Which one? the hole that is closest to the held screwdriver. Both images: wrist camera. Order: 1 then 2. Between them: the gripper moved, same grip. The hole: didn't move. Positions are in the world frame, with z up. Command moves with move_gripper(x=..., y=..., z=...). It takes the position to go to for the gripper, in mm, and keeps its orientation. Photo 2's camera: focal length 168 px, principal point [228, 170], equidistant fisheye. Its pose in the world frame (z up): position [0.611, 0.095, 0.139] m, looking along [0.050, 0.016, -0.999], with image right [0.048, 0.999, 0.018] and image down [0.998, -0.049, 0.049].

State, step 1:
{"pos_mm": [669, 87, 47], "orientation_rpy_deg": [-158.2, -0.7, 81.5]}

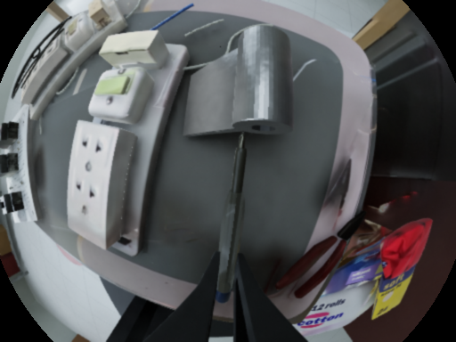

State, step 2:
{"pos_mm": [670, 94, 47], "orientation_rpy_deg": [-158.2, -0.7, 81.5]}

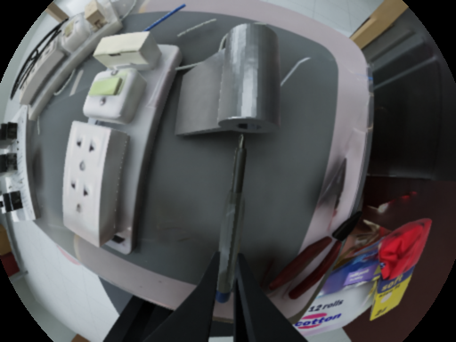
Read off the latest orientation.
[-158.2, -0.7, 81.5]
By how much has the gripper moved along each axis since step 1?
[1, 7, 0]
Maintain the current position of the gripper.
move_gripper(x=670, y=94, z=47)
